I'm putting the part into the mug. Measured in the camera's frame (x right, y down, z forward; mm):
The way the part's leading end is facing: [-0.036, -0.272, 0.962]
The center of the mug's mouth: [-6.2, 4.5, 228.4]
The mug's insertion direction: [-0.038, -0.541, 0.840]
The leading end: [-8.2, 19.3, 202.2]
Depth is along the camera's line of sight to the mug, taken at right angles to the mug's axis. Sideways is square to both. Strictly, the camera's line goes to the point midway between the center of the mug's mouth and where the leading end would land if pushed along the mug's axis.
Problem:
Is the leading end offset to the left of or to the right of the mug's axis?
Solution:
Left
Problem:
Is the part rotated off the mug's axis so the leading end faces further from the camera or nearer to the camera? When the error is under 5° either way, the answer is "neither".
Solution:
Further
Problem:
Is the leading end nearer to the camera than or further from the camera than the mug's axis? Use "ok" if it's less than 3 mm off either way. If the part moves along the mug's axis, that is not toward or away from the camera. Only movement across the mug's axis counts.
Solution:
ok
